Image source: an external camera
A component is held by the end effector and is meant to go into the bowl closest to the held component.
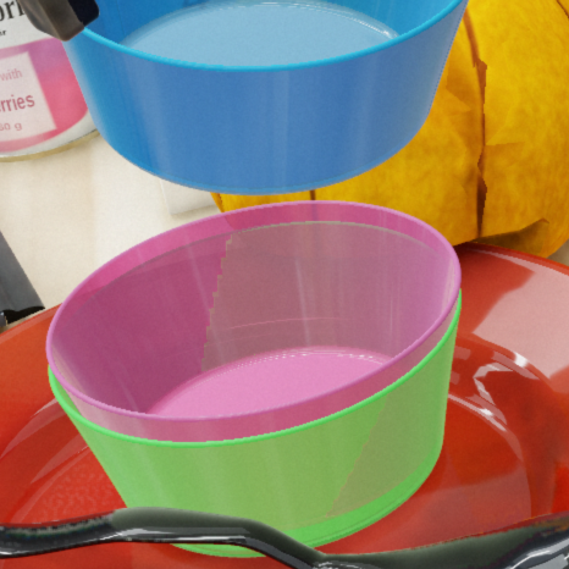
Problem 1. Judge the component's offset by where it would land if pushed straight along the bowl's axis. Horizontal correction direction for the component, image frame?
left
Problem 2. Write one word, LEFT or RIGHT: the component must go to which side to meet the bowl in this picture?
LEFT
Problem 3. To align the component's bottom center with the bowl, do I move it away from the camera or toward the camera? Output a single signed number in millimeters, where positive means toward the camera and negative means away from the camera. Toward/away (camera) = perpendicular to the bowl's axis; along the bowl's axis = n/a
29
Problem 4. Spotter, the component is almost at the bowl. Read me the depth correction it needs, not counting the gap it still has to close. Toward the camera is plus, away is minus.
+29 mm
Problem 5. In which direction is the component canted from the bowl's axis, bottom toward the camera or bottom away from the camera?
away
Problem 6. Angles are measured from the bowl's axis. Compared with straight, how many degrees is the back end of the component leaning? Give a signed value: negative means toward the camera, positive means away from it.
-11°
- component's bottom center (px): [260, 97]
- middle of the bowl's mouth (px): [251, 302]
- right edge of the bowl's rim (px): [452, 257]
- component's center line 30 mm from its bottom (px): [258, 3]
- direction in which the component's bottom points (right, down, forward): [0.03, 0.70, 0.71]
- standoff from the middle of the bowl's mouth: 47 mm
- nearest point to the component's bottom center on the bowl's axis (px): [216, 152]
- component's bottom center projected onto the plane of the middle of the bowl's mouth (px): [291, 243]
